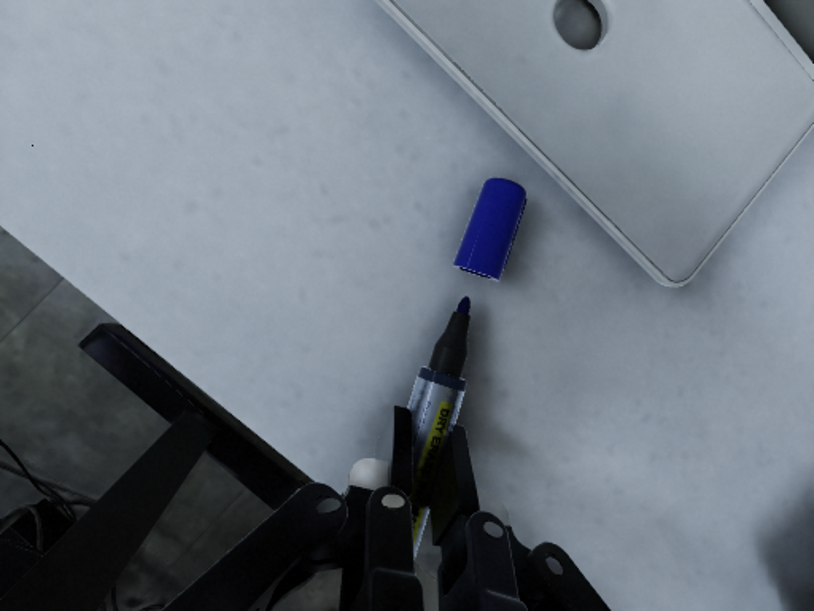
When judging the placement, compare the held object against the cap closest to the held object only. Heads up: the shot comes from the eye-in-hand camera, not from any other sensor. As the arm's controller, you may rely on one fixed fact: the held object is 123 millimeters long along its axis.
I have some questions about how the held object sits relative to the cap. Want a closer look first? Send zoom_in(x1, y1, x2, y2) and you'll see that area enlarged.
zoom_in(390, 220, 550, 380)
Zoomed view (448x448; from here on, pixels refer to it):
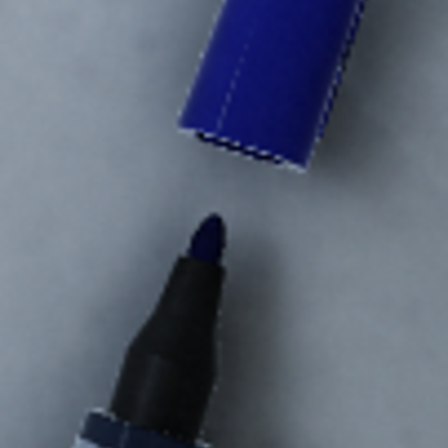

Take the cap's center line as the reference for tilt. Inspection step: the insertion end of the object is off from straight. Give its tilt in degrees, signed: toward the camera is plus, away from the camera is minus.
-7°

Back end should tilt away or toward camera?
away

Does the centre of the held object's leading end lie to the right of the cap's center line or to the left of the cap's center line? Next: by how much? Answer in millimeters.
left, 0.1 mm

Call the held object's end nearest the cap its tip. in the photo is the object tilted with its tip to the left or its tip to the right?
left
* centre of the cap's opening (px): [240, 149]
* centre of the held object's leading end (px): [217, 213]
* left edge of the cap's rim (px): [191, 133]
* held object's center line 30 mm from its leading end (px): [152, 425]
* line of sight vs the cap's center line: 86°
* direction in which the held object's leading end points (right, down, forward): [0.30, -0.95, 0.09]
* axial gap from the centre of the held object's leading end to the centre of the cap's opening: 9.1 mm
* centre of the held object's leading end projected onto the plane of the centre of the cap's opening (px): [239, 150]
